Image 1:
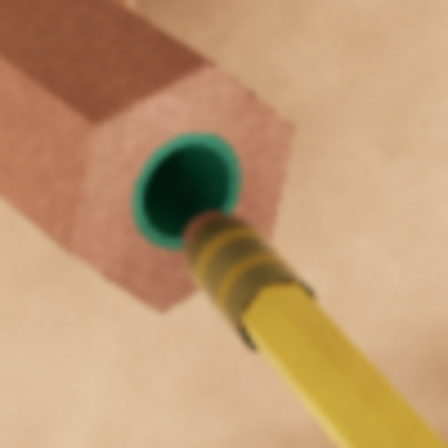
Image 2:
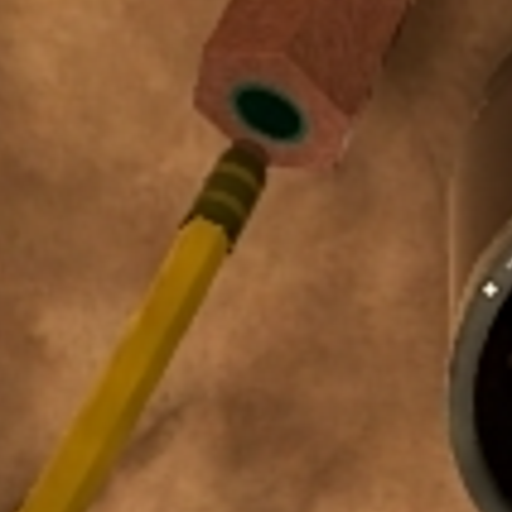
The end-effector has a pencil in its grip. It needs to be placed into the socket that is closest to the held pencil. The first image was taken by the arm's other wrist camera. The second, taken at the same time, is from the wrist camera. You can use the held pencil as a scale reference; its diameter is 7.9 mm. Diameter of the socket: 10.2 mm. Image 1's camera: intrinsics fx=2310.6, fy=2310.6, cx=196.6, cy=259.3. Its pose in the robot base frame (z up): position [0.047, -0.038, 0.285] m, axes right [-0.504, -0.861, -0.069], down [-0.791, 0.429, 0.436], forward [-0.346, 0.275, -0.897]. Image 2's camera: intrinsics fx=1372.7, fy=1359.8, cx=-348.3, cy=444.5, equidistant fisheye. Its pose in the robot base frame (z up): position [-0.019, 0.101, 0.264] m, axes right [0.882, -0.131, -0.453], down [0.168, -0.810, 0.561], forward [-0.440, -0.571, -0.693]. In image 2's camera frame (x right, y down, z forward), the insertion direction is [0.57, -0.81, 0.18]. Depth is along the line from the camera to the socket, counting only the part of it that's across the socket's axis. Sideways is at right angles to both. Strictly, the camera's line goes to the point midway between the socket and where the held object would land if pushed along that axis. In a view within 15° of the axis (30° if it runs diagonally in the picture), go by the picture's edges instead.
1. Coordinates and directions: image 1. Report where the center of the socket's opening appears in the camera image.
(187, 191)

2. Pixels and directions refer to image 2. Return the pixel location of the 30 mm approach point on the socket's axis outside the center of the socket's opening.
(184, 267)

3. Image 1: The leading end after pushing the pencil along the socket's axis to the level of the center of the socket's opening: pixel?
(159, 199)

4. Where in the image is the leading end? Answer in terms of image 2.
(251, 152)

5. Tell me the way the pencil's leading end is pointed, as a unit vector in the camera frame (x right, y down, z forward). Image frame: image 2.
[0.57, -0.76, 0.32]

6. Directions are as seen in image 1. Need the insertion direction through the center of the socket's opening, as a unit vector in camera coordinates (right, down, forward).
[-0.50, -0.38, 0.78]

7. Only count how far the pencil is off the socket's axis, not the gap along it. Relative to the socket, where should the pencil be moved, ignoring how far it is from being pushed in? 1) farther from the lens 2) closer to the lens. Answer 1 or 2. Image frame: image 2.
1

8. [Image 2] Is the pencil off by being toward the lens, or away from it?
Toward the lens, 3.2 mm.

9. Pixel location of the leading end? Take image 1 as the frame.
(207, 235)

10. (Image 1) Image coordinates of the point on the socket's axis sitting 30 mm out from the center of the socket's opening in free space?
(349, 309)

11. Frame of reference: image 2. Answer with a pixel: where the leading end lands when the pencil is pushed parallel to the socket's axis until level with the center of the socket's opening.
(277, 104)

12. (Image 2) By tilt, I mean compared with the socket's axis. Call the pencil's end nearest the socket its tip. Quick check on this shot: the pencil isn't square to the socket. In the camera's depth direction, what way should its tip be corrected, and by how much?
Toward the camera, 9°

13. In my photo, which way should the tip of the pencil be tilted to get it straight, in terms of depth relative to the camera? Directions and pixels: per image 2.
Toward the camera

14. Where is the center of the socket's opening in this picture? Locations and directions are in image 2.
(268, 114)

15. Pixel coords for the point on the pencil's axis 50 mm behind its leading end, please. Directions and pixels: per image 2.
(107, 416)

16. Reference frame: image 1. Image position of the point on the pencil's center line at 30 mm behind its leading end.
(333, 379)

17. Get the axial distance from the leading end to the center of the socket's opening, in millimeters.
9.8 mm

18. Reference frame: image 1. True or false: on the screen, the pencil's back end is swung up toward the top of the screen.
False

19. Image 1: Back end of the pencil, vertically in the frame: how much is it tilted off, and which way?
7°, down

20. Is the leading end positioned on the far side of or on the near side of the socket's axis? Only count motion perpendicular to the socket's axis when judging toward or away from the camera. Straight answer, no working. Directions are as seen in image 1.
Near side
